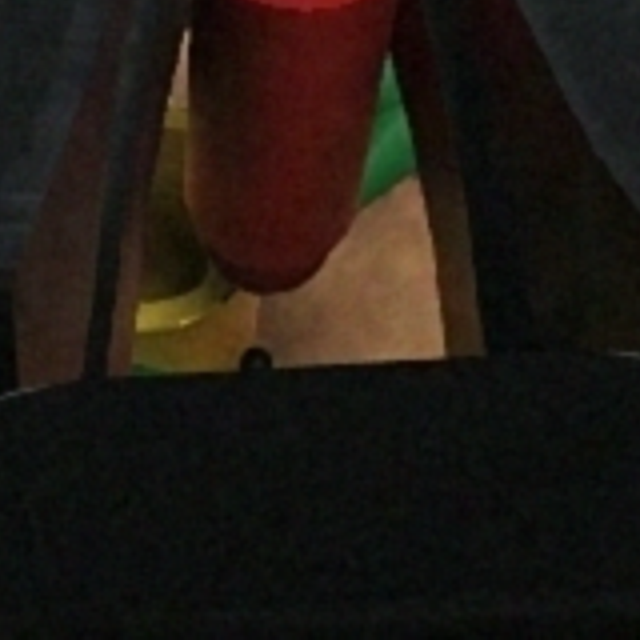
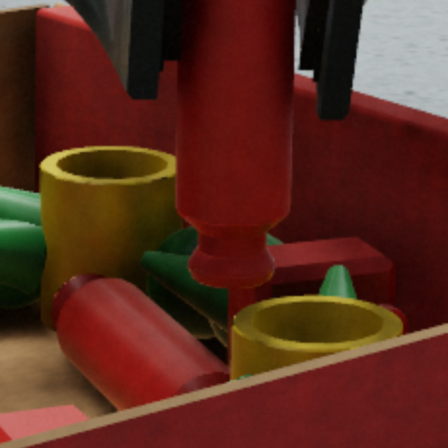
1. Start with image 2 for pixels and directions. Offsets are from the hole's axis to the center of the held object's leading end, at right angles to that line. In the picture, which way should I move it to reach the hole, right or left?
right
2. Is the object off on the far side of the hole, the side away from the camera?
Yes
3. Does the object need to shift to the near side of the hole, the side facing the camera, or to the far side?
near
